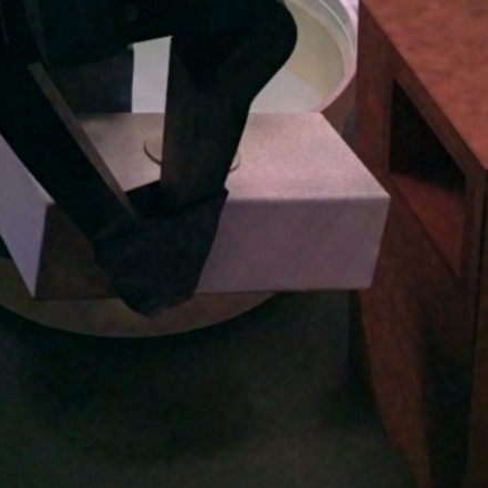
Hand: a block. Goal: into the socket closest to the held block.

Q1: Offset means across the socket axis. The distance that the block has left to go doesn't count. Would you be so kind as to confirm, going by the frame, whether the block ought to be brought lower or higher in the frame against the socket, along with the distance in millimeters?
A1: Higher, 2 mm
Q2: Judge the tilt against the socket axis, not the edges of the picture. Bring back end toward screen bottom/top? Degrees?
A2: Toward screen bottom, 9°
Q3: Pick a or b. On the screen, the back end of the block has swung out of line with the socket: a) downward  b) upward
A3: b
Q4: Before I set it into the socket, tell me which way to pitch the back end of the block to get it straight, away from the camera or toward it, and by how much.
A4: Away from the camera by 9°
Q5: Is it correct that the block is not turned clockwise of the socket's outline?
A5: Yes
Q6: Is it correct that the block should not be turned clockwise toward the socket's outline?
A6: No
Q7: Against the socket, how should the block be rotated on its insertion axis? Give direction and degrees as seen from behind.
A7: Clockwise 4°
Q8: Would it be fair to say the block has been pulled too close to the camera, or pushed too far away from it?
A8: pushed
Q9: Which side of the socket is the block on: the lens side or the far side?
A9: the far side
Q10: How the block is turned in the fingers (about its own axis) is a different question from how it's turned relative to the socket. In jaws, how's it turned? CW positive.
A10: -7°
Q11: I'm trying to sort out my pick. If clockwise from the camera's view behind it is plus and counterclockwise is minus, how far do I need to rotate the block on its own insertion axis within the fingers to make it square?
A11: 7°
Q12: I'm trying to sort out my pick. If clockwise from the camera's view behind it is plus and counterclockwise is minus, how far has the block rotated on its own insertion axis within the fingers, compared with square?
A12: -7°
